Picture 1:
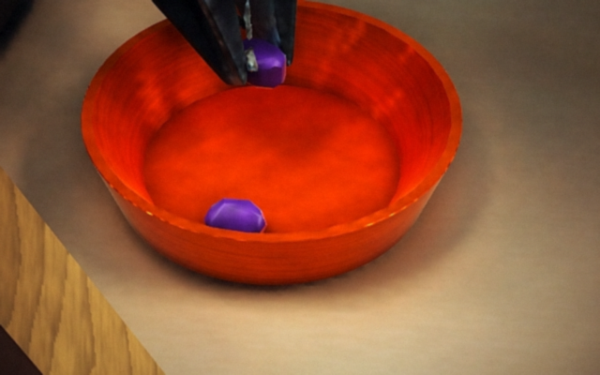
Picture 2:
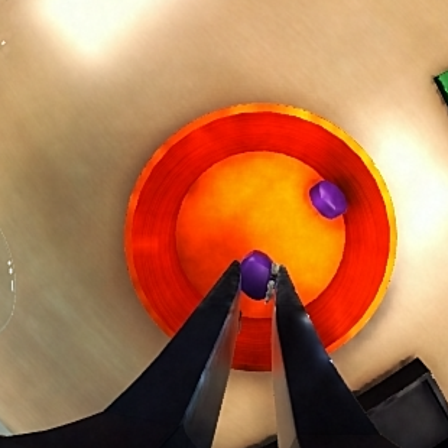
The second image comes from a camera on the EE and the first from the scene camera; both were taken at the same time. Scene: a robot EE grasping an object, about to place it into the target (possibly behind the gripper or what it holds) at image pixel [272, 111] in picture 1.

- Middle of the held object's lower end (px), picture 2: (258, 270)
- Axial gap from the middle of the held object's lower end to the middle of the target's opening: 6.1 mm
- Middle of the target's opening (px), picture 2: (261, 247)
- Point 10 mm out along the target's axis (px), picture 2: (262, 253)
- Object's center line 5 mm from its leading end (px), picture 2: (256, 275)
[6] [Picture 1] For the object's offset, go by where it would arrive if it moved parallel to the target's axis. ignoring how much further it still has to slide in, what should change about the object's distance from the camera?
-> make it closer
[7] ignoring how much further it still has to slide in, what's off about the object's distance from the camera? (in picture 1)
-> it's too far
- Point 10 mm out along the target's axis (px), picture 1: (272, 80)
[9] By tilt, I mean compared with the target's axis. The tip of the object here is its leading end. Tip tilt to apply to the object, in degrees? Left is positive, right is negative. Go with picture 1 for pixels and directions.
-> -2°
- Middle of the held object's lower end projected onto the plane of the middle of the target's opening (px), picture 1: (258, 97)
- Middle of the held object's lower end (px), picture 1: (258, 78)
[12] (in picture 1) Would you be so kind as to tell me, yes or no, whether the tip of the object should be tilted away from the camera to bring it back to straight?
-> Yes
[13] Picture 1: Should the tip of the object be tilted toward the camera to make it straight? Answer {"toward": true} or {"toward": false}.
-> {"toward": false}
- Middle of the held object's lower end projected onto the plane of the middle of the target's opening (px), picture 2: (257, 266)
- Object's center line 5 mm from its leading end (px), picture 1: (259, 61)
